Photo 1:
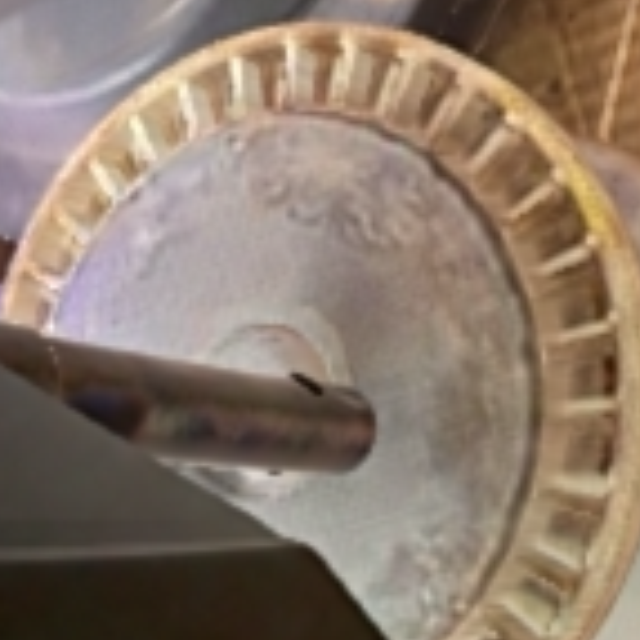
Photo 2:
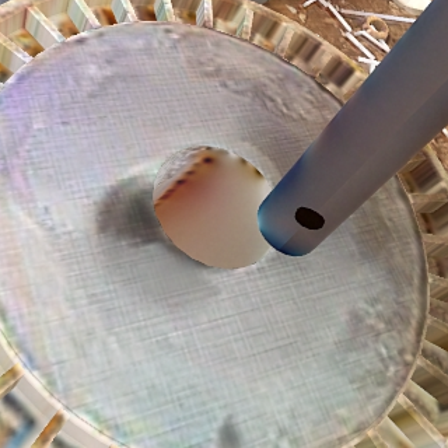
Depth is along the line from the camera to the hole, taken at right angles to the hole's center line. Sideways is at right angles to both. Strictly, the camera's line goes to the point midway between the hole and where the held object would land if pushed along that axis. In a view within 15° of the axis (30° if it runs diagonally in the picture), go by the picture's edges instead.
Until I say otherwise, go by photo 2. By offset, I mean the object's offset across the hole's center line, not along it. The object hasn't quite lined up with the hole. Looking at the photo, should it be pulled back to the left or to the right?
It should be pulled back to the left.
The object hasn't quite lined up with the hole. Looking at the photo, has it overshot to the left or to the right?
It has overshot to the right.
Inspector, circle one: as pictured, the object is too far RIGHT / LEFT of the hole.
Right
